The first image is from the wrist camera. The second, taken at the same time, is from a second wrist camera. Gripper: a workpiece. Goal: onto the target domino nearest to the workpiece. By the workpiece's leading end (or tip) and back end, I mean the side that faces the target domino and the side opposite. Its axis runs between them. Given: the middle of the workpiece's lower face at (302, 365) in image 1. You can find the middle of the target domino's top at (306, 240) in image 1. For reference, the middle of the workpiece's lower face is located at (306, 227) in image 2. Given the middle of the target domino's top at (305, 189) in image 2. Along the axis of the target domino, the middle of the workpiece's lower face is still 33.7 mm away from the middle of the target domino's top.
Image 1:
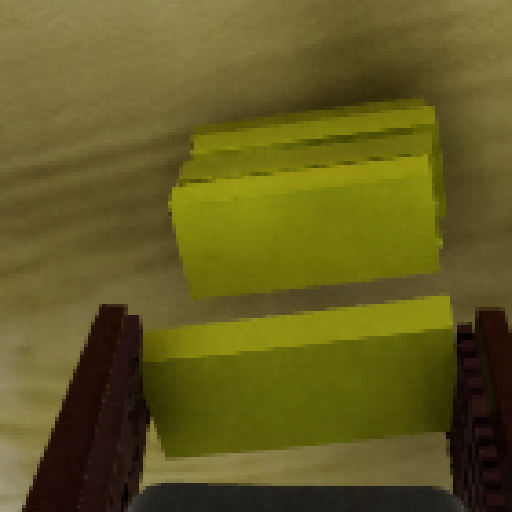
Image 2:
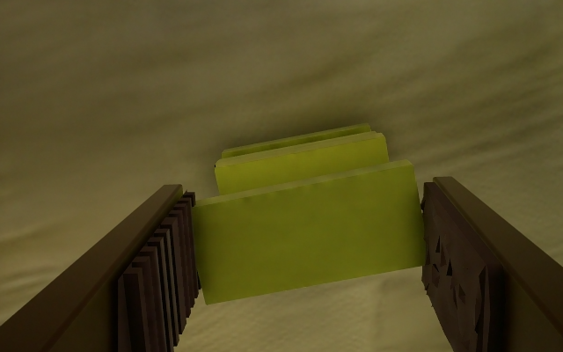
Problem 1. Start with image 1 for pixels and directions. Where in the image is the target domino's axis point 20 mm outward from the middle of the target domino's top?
(305, 308)

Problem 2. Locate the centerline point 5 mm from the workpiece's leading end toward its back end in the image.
(302, 387)

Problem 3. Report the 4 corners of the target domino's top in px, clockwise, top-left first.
(166, 205), (432, 173), (441, 273), (190, 301)

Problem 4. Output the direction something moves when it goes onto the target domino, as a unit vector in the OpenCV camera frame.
[0.08, -0.50, 0.87]

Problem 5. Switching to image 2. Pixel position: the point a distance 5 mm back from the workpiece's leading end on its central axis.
(306, 234)

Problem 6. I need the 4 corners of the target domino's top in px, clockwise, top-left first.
(212, 167), (385, 135), (398, 211), (229, 241)

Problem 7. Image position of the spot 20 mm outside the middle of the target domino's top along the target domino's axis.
(305, 210)

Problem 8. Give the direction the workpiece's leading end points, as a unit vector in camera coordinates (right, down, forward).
[0.05, -0.18, 0.98]

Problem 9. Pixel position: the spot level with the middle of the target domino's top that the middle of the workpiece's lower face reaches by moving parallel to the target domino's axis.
(306, 188)

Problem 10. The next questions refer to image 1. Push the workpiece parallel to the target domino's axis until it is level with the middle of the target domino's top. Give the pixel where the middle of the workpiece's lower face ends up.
(305, 242)

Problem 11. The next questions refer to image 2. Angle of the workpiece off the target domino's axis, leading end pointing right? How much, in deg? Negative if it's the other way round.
+1

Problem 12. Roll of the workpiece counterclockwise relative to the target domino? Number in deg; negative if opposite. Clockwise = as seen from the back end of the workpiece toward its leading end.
+1

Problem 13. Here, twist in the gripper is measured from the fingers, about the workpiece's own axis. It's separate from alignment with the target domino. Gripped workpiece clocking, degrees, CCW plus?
+10°

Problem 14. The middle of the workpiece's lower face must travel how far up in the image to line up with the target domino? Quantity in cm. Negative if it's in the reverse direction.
0.0
